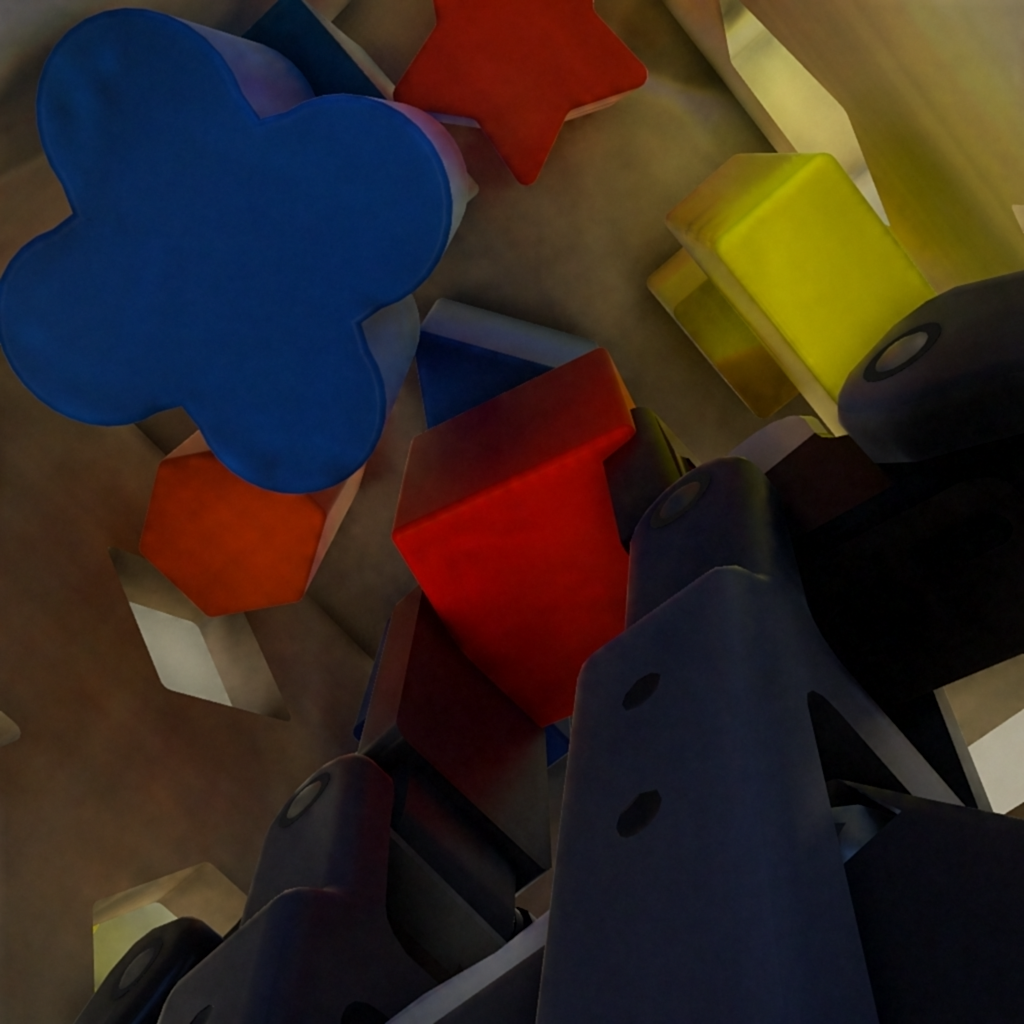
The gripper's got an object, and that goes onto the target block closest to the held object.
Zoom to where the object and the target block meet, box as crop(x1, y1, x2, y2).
crop(310, 200, 800, 690)
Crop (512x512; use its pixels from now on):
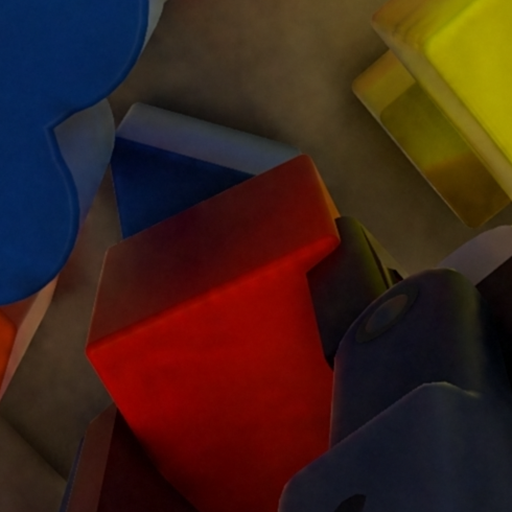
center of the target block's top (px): (230, 271)
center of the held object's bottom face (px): (255, 298)
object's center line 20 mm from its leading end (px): (259, 353)
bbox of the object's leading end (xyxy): [103, 146, 404, 436]
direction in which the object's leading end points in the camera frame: [0.02, -0.34, 0.94]
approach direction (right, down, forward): [0.02, -0.32, 0.95]
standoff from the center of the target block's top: 13.3 mm
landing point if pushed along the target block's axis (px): (253, 271)
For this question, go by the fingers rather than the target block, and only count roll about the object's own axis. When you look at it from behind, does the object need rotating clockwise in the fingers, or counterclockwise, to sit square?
counterclockwise
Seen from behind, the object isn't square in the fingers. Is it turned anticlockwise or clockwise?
clockwise
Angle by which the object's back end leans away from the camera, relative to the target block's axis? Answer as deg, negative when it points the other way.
+2
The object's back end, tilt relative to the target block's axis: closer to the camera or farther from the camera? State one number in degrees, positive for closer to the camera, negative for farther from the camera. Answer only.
-2
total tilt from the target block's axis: 2°
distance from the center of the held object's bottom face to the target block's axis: 3.3 mm
